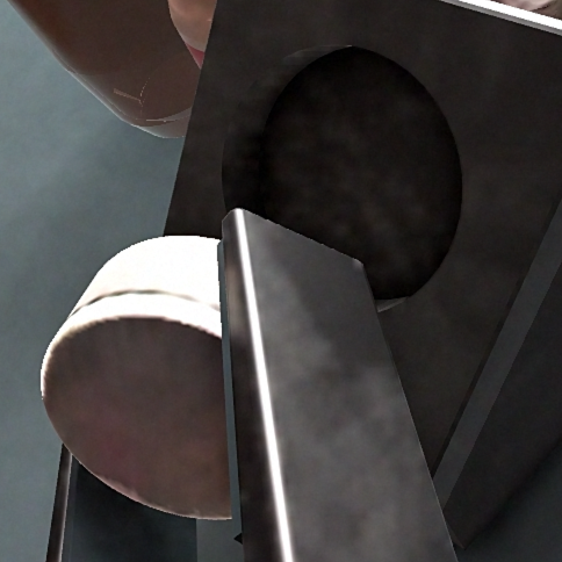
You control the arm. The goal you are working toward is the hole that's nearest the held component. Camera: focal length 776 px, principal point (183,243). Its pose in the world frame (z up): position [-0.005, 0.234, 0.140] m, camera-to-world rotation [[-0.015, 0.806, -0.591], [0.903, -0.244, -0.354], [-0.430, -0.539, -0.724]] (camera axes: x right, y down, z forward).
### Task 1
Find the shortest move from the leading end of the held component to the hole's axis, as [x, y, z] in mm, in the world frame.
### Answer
[-10.3, 16.8, 17.4]

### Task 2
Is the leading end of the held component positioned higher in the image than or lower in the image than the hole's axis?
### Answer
lower

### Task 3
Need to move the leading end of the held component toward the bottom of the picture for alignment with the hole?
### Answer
no

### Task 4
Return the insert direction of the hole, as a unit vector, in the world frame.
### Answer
[-0.59, 0.38, -0.71]

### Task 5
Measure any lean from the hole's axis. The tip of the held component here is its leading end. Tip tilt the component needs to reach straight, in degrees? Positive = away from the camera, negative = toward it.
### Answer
-12.9°

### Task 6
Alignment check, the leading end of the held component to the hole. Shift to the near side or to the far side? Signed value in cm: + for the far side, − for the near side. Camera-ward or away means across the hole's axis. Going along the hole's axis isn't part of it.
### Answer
-1.99

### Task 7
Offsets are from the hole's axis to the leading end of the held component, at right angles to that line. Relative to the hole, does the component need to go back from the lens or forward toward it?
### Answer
Forward toward the lens, 19.9 mm.

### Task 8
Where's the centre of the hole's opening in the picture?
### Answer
(328,184)

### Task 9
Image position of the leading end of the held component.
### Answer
(205,340)

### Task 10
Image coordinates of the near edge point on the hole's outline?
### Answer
(452,133)

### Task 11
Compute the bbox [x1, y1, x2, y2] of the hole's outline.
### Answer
[221, 44, 462, 316]

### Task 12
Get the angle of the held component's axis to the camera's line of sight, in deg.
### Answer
42.6 degrees

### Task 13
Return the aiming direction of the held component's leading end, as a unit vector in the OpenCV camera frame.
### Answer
[0.29, -0.53, 0.80]

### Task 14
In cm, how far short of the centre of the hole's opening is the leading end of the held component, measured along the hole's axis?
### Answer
1.85 cm

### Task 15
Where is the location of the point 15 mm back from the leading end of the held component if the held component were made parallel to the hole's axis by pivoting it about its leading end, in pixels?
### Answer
(140,369)

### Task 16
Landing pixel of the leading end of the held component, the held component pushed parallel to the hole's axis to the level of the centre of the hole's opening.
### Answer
(271,311)
